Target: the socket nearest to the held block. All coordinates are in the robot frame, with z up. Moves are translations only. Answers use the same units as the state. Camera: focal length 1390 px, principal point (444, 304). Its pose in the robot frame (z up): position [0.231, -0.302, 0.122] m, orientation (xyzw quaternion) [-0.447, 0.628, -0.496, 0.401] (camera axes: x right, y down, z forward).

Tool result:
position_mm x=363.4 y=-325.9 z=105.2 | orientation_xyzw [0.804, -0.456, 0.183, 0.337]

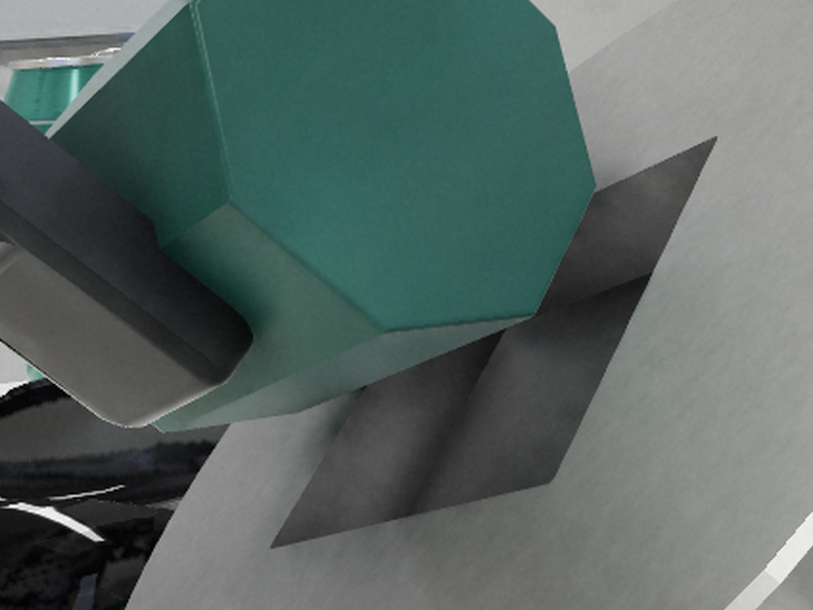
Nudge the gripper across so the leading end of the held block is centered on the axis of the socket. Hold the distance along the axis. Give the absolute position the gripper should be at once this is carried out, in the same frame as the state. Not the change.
x=352.3 y=-325.6 z=105.0
